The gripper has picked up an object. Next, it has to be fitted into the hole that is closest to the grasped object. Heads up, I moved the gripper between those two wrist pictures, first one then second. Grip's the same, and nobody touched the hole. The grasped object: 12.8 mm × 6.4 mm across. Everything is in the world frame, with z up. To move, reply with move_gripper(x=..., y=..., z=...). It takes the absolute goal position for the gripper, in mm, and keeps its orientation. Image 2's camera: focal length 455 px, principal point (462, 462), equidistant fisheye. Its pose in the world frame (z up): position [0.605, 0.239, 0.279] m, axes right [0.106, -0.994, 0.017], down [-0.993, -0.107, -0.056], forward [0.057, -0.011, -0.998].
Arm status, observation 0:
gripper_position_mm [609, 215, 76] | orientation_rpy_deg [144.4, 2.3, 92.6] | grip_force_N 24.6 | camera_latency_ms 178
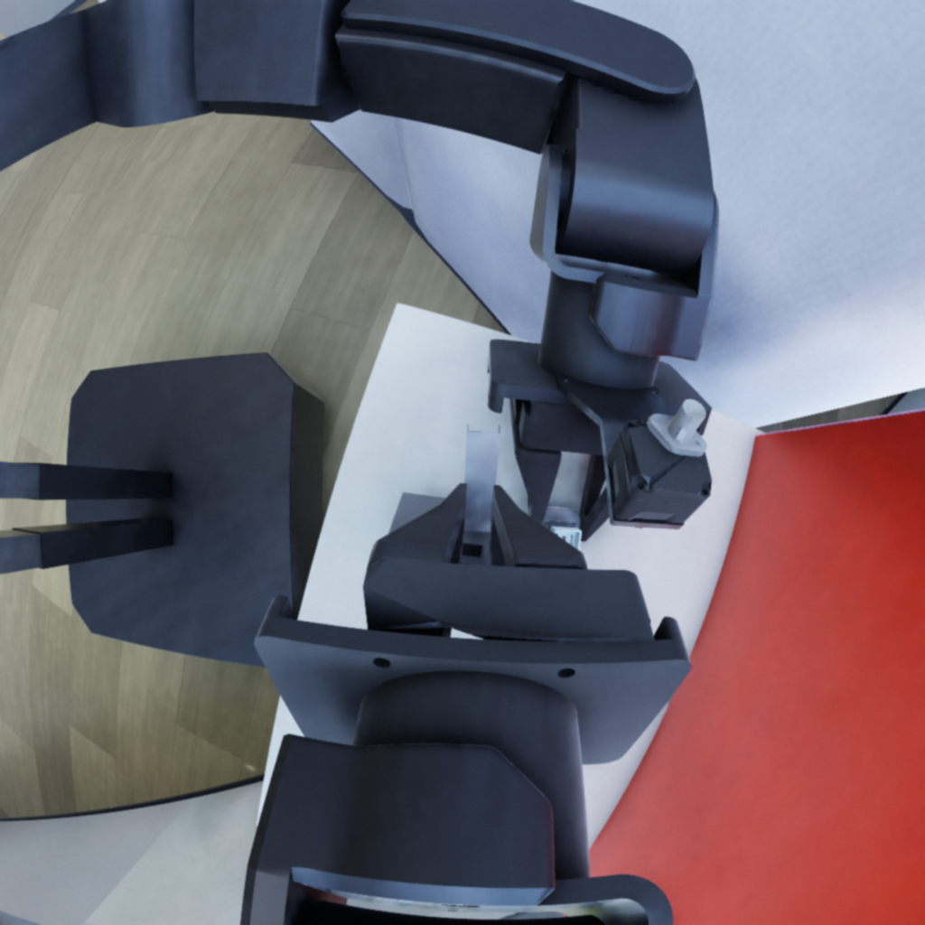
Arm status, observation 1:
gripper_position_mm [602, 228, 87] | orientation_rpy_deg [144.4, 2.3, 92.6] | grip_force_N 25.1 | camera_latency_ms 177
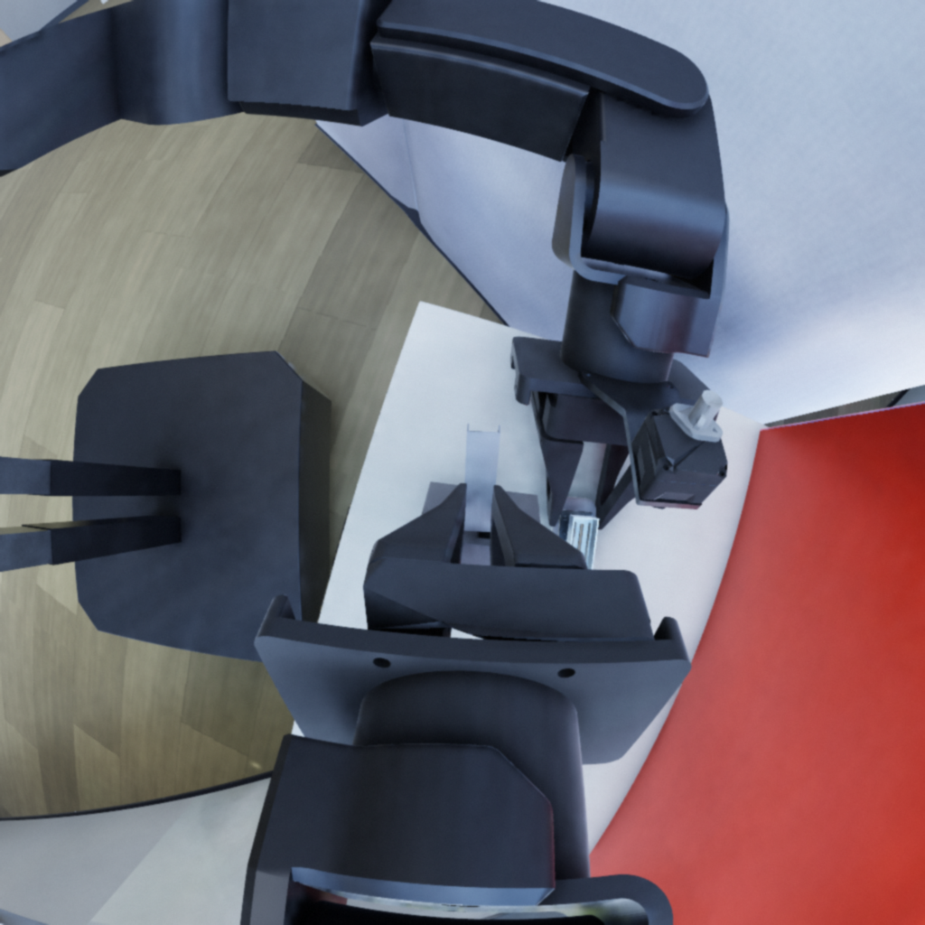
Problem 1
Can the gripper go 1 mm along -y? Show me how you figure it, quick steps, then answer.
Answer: Now at [602, 228, 87]
Move by [0, -1, 0]
x: 602 + 0 = 602
y: 228 - 1 = 227
z: 87 + 0 = 87
Answer: move_gripper(x=602, y=227, z=87)
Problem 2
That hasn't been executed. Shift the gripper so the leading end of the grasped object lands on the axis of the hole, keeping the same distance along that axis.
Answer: move_gripper(x=602, y=220, z=87)
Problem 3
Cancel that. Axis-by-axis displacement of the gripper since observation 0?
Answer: [-7, 13, 11]
